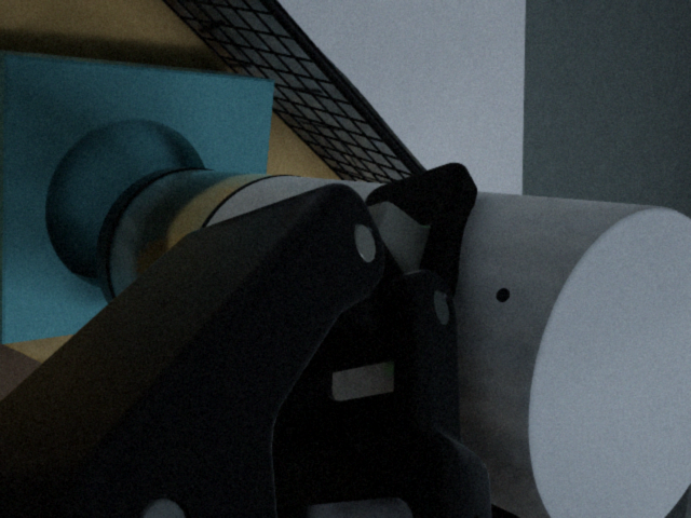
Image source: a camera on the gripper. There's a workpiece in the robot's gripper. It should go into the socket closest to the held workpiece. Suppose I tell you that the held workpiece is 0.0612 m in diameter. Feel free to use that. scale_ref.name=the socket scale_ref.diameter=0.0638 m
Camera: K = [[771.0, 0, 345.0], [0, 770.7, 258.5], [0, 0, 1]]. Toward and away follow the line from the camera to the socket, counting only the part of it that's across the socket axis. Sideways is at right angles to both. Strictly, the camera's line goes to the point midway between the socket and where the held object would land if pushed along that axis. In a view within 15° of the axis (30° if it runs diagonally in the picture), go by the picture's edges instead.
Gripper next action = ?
Swing the workpiece's tail end 6° down in the image and 8° away from the camera, pivoting on its leading end. Move the workpiece 7.6 mm up in the image and 10.9 mm toward the camera. Then slide it straight in.
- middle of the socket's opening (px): (133, 206)
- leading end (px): (181, 254)
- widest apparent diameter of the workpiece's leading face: 175 px
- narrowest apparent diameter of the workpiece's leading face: 161 px
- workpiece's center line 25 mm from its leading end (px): (214, 263)
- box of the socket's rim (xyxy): [45, 118, 210, 289]
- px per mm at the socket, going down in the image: 2.8
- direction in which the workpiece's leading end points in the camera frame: [-0.59, -0.12, 0.80]
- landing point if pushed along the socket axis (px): (147, 236)
